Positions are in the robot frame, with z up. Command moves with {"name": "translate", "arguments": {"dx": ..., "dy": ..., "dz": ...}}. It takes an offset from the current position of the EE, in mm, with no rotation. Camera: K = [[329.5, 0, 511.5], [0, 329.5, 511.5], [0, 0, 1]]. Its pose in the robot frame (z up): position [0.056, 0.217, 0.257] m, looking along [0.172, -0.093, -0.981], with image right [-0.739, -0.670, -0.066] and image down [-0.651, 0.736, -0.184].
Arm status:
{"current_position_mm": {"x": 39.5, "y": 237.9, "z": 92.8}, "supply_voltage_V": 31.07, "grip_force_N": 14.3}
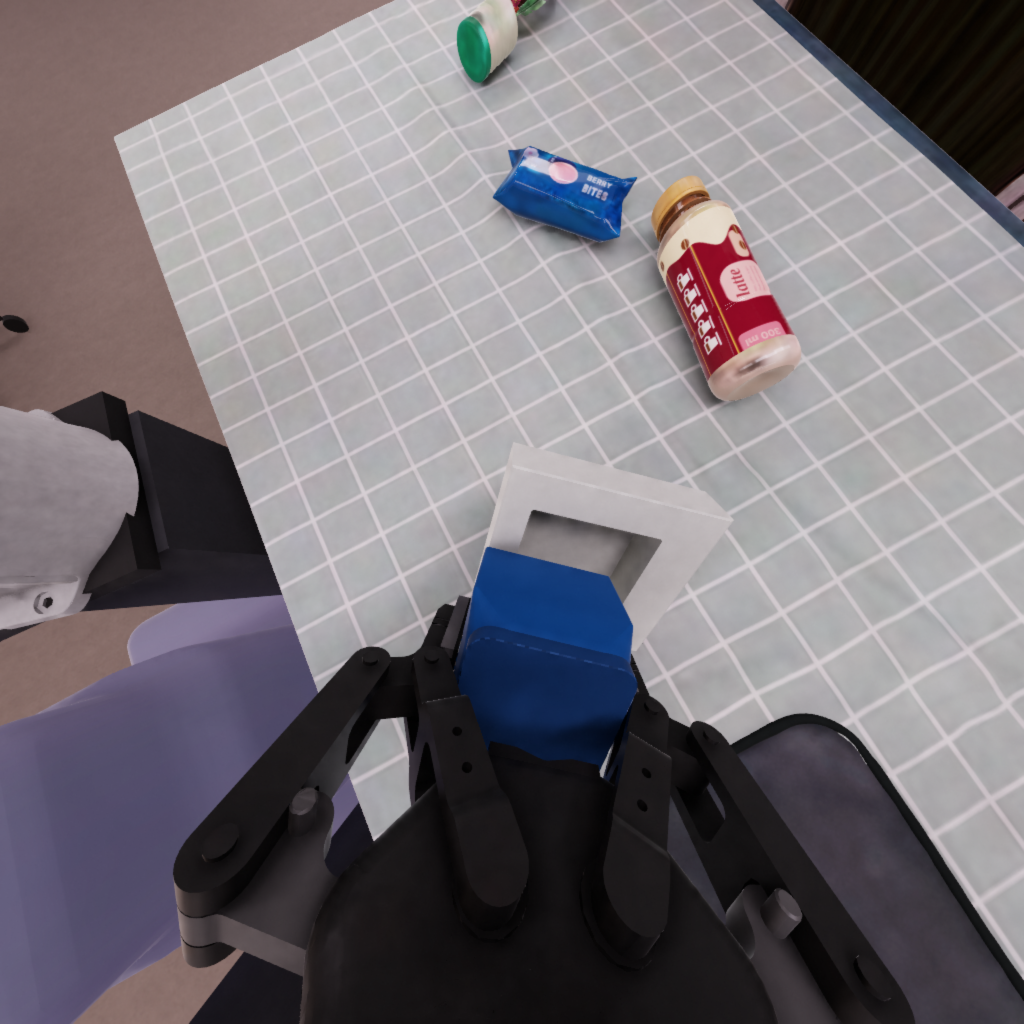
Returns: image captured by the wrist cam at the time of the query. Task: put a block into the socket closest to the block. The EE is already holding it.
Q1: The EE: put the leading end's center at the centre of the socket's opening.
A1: {"name": "translate", "arguments": {"dx": -3.1, "dy": -29.3, "dz": 1.8}}
